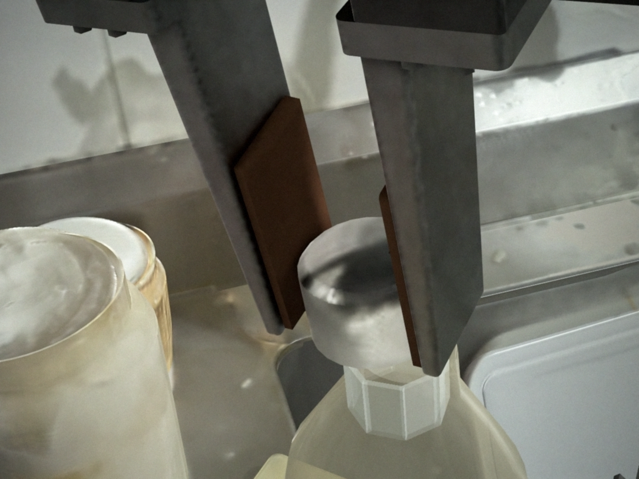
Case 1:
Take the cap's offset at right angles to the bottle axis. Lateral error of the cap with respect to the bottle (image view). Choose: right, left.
Left
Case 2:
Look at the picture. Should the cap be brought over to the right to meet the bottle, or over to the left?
right
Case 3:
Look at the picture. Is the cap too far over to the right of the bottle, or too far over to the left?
left
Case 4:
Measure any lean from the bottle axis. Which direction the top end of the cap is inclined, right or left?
It is inclined to the left.
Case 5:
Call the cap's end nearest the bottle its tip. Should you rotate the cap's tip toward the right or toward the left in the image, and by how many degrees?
Toward the left, 4°
